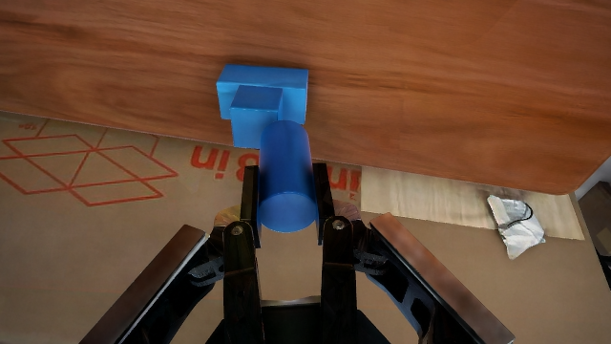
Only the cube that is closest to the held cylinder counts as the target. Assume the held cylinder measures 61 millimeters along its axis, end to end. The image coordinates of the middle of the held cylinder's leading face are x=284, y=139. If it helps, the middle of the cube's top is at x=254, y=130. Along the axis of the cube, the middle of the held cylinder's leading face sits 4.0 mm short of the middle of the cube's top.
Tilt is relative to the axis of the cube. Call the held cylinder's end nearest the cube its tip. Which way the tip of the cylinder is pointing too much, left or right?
It points too much to the left.
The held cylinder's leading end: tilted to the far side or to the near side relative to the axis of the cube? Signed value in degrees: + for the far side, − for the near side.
3
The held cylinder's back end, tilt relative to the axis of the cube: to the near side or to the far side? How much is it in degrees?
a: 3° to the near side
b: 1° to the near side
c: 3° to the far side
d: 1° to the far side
a
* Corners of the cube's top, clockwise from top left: x=228, y=107, x=277, y=111, x=277, y=151, x=233, y=147
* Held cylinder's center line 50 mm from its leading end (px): x=286, y=197
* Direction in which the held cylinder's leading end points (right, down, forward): [-0.07, -0.66, 0.75]
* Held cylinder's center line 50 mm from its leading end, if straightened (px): x=274, y=198
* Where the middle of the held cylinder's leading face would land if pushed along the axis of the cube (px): x=285, y=136
